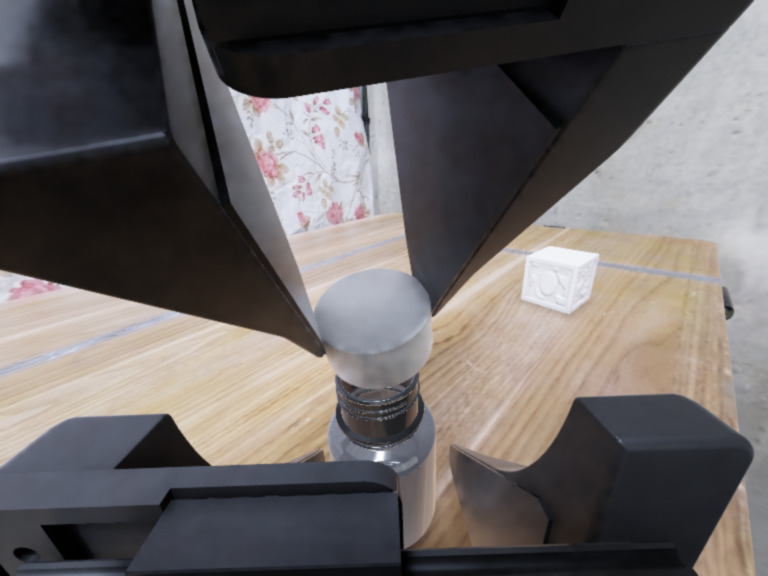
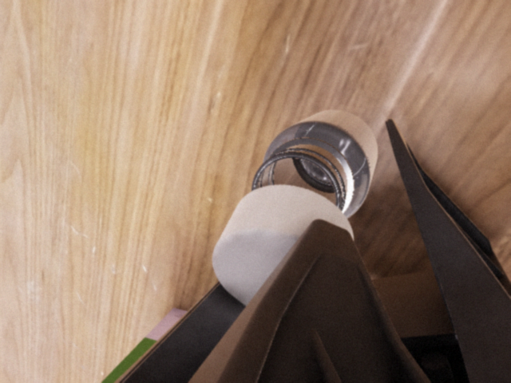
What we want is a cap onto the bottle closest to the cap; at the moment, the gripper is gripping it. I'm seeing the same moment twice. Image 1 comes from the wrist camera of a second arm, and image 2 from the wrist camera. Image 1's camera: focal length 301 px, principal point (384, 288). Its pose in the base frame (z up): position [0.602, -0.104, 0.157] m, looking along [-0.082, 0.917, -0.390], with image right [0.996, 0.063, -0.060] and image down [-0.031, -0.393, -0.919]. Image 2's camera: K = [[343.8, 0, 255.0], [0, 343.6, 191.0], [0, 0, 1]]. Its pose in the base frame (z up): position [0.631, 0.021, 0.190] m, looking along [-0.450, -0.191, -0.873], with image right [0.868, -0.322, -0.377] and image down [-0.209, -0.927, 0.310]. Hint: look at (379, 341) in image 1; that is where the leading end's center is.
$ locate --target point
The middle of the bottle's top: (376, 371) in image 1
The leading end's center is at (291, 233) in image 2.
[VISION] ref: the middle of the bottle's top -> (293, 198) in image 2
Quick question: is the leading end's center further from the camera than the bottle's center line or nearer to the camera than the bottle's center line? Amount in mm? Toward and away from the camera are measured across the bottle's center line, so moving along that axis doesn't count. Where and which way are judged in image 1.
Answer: nearer, 6.1 mm
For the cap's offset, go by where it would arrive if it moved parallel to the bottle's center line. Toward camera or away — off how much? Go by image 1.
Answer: 6.1 mm toward the camera.
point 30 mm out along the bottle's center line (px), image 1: (370, 302)
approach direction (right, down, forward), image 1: [0.06, 0.92, 0.39]
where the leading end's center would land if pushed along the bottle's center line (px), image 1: (382, 381)
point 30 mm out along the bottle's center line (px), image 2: (263, 234)
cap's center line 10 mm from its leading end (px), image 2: (283, 257)
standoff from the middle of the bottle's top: 17.8 mm
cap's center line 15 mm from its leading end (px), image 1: (372, 311)
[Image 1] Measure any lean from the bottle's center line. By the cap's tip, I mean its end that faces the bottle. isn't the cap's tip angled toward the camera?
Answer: no
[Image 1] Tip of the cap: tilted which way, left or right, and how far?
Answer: 5.5° to the right
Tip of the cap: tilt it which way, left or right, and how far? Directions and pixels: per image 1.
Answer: 5.5° to the left
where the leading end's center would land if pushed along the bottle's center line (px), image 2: (305, 212)
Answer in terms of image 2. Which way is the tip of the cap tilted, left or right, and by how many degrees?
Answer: Left, 3.4 degrees
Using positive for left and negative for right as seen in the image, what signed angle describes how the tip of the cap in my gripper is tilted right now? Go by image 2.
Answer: 3.4°
